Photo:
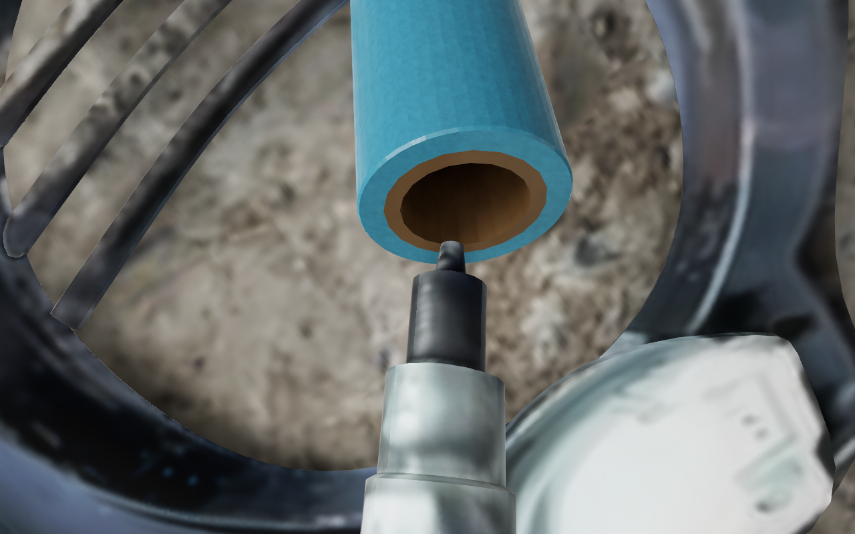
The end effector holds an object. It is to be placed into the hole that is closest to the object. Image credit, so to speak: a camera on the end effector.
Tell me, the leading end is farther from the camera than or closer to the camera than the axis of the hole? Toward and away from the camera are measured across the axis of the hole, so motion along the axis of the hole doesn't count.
farther

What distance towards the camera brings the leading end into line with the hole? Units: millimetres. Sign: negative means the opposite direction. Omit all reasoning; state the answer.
+3
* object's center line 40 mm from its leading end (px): (440, 494)
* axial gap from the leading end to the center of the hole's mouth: 6 mm
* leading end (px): (452, 245)
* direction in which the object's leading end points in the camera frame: [0.06, -0.90, 0.43]

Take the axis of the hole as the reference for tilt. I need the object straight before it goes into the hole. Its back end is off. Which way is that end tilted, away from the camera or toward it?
Away from the camera.

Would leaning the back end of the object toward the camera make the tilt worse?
No
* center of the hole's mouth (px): (465, 207)

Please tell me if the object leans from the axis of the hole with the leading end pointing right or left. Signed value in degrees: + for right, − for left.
+9

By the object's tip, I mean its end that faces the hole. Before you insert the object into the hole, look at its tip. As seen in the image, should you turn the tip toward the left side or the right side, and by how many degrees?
The left side, 9 degrees
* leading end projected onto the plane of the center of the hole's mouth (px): (448, 220)
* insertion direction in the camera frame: [-0.09, -0.85, 0.53]
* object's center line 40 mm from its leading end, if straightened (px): (486, 489)
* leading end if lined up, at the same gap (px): (469, 233)
